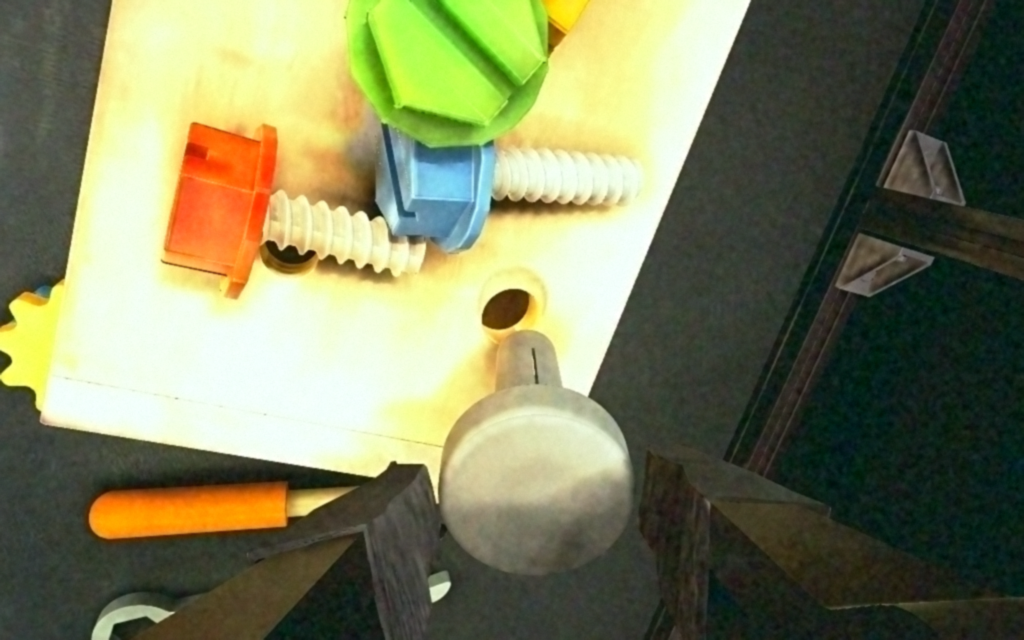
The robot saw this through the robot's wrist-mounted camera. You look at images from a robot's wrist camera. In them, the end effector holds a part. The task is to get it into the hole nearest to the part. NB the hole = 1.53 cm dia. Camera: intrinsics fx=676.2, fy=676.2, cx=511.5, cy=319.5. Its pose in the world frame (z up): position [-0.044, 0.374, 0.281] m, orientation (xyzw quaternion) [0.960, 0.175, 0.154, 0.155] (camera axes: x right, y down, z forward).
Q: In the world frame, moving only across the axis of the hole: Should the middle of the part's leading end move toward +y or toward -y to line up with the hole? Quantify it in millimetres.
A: 4 mm +y
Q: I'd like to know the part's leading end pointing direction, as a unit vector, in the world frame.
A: [0.20, 0.11, -0.97]
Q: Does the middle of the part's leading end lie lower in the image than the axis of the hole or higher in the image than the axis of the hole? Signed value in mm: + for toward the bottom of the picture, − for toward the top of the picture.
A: 5
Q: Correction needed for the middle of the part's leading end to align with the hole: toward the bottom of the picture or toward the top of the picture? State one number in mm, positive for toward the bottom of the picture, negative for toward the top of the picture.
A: -5
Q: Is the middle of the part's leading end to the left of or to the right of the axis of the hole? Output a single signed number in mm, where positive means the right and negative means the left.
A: 0
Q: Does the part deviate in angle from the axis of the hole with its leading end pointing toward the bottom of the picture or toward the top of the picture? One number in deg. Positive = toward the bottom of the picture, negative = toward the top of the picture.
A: -1
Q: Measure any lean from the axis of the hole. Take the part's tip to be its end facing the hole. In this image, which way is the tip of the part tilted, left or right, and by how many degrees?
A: Right, 13 degrees
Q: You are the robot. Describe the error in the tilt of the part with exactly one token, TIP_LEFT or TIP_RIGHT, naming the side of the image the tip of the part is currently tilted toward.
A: TIP_RIGHT
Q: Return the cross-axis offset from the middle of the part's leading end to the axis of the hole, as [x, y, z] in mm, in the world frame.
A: [-2.4, 4.4, 0.0]
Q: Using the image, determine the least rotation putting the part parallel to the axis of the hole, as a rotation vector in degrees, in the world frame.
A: [-6, 12, 0]
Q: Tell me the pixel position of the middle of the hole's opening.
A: (511, 318)
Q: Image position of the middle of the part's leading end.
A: (526, 356)
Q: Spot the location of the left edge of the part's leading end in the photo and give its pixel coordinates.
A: (496, 356)
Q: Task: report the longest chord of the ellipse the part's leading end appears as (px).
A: 59
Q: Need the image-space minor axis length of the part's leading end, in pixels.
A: 53
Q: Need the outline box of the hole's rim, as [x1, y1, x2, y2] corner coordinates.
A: [481, 288, 541, 346]
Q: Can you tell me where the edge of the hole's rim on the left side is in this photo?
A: (481, 320)
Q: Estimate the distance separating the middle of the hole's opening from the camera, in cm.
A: 16.9 cm
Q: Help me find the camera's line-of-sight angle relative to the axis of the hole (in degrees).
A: 25
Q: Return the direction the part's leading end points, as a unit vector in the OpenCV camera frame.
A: [-0.01, -0.38, 0.93]
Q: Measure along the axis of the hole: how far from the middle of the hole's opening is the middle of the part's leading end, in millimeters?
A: 12 mm
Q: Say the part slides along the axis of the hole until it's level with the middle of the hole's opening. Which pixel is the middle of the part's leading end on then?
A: (513, 336)
